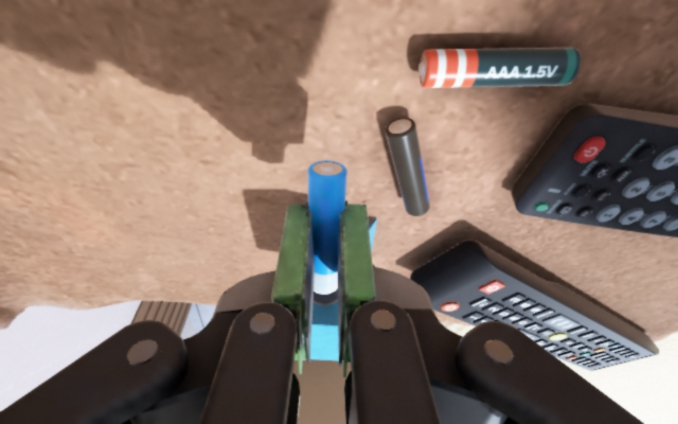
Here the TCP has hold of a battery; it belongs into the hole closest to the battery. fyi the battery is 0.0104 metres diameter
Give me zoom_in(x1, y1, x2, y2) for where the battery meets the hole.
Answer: zoom_in(190, 204, 410, 424)
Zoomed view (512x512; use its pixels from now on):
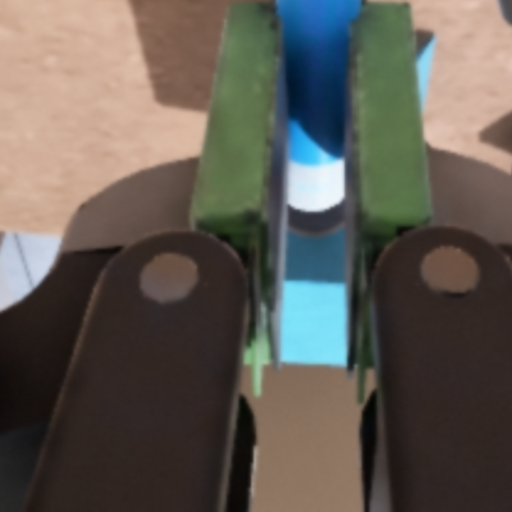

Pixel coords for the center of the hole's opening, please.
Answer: [314, 193]

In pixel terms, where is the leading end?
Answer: [312, 185]

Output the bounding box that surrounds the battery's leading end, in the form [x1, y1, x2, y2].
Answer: [276, 160, 348, 213]

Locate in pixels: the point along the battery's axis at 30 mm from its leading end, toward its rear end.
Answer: [317, 14]

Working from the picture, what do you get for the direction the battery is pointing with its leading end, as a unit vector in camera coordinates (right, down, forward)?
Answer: [-0.05, 0.82, 0.57]

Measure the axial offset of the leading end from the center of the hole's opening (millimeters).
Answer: 18.7 mm

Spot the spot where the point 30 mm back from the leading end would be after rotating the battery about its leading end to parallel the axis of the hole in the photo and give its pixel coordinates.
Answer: [311, 55]

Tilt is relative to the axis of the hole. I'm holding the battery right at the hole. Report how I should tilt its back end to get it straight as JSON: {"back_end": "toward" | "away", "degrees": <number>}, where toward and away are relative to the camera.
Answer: {"back_end": "toward", "degrees": 13.8}

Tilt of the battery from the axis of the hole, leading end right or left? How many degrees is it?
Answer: Left, 1.6 deg

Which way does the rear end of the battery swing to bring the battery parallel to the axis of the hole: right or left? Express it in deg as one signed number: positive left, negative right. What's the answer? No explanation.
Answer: 1.6

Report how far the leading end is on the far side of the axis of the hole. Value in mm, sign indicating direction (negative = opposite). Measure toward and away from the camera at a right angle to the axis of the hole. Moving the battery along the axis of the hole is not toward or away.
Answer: -9.1

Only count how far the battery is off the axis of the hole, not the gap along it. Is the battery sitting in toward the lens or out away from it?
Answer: in
